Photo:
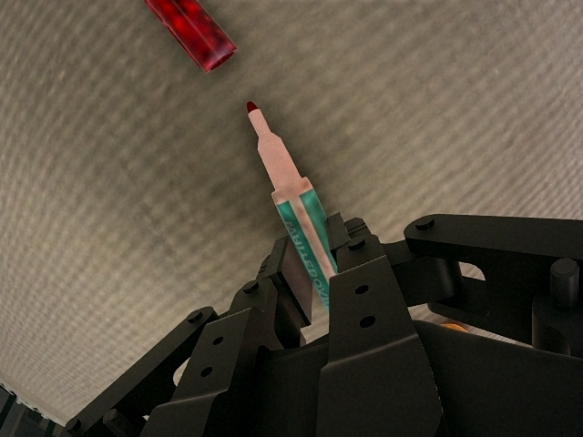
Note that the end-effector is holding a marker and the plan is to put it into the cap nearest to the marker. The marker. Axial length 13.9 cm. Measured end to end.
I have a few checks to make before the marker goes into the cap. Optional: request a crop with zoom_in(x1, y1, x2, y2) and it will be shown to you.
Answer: zoom_in(150, 0, 320, 170)
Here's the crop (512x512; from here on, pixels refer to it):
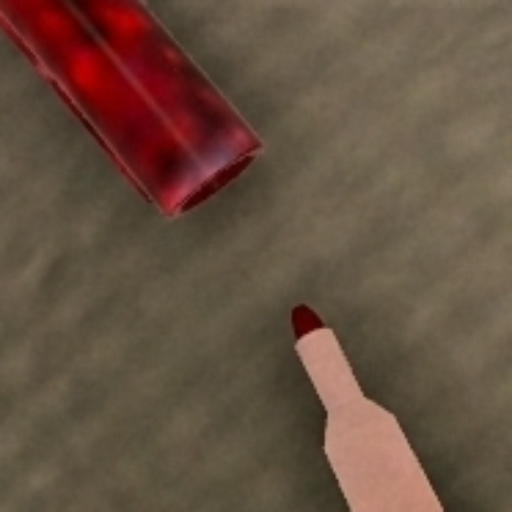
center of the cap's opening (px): (217,183)
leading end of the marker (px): (298,307)
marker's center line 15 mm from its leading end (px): (346,405)
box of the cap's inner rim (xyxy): [181, 155, 253, 211]
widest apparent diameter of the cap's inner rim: 91 px
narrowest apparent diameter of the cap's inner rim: 12 px
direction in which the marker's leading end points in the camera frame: [-0.43, -0.90, -0.12]
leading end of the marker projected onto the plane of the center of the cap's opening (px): (207,194)
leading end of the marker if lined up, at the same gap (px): (310,299)

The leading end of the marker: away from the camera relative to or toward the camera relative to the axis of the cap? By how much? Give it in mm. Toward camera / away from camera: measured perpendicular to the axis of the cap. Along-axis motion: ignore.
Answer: Hard to tell from this view: somewhere between 0 mm and 11 mm away. I'd look again from closer, or from another side.

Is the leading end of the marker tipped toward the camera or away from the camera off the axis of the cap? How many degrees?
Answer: 18° away

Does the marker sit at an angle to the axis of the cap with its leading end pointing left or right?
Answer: right
